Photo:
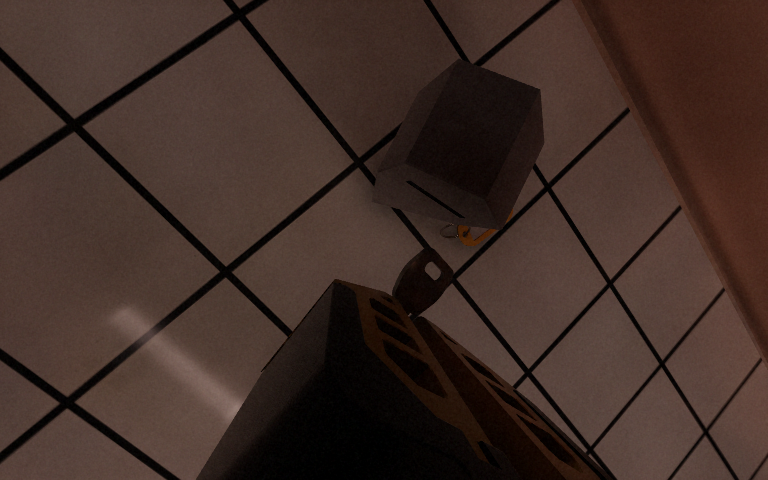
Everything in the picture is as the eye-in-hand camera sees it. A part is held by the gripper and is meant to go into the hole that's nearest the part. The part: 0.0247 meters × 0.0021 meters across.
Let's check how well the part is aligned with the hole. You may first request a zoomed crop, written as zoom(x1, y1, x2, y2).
zoom(380, 140, 580, 340)
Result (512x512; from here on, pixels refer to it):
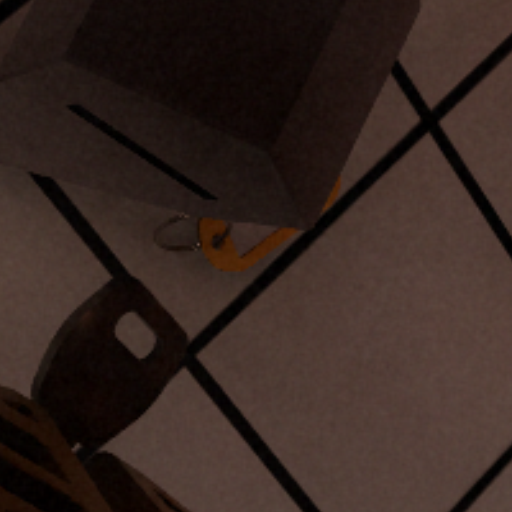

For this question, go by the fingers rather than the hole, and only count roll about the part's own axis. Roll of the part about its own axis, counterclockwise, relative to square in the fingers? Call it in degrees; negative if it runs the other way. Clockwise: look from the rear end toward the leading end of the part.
-25

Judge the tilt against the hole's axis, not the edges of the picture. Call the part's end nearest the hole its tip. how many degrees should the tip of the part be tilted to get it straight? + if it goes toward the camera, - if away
+3°

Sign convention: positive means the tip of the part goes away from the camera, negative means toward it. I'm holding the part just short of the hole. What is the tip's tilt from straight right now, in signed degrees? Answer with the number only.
3

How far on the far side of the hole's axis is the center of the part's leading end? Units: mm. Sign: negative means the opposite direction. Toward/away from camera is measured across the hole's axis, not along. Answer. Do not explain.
7

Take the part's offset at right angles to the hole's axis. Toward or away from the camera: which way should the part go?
Toward the camera

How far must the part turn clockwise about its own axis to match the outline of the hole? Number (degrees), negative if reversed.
-17

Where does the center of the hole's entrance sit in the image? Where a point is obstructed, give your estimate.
(145, 154)

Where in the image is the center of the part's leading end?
(161, 305)

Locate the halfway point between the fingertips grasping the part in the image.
(39, 449)

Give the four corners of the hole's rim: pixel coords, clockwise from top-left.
(64, 106), (77, 103), (220, 200), (203, 198)

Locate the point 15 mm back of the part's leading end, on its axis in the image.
(95, 384)

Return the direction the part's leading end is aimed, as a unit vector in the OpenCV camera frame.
[0.64, -0.76, 0.06]

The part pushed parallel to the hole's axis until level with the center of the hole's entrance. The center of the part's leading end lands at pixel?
(213, 200)

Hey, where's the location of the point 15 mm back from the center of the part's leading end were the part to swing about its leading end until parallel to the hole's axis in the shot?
(115, 397)
